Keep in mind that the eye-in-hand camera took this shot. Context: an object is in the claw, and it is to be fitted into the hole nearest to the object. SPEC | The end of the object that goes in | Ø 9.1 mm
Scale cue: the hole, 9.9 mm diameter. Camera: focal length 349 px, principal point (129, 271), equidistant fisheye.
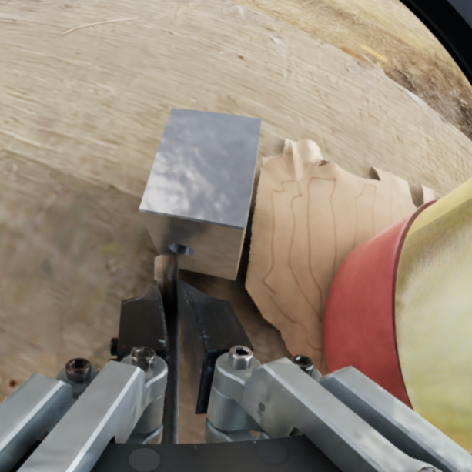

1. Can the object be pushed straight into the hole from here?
No. Swing the object's rear end 15 degrees left, pivoting on its leading end. Move the object 4.9 mm right and 9.0 mm towards the camera. Then push it straight in.

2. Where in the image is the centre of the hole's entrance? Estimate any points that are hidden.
(181, 249)

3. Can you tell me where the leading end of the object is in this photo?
(166, 255)

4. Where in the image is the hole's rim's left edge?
(168, 246)

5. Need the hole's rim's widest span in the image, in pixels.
27

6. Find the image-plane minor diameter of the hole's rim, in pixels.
9

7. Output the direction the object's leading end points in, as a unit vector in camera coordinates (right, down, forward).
[0.02, -0.97, 0.26]

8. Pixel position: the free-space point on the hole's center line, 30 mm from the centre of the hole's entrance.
(159, 328)

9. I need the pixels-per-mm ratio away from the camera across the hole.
0.9

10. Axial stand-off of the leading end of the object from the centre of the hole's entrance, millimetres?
0.8 mm

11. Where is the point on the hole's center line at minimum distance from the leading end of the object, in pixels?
(180, 251)

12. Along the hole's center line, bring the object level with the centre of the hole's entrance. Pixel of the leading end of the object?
(166, 253)
